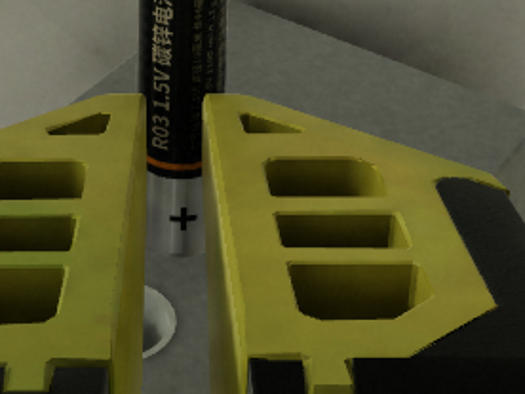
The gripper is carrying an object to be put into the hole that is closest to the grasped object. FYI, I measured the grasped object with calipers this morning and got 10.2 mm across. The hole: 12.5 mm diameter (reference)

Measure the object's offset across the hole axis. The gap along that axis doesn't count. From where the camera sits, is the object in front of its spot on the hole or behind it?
in front

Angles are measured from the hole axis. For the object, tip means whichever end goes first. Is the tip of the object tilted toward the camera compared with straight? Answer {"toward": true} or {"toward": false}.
{"toward": true}

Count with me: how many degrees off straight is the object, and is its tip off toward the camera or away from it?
3 degrees, toward the camera.

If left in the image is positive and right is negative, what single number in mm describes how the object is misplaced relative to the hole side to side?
-7.1 mm

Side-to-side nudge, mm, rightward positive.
-7.1 mm

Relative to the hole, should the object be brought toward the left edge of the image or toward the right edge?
It should be brought toward the left edge.
